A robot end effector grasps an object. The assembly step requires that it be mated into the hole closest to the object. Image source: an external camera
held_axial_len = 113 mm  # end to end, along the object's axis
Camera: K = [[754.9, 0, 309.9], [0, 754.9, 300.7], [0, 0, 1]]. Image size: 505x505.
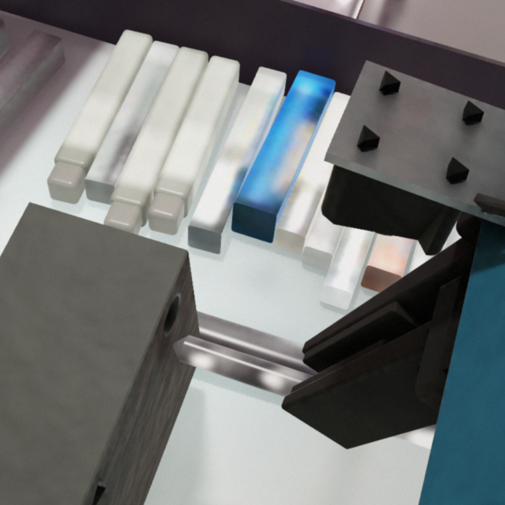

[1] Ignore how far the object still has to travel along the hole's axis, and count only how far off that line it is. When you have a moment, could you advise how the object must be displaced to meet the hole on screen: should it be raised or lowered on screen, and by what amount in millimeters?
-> Raised, 7.8 mm

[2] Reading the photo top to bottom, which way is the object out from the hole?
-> Toward the bottom

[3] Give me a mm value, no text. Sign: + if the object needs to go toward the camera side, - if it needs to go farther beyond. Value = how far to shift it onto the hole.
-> 5.8

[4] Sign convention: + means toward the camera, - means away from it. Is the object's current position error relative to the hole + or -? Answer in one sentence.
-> The error is -.
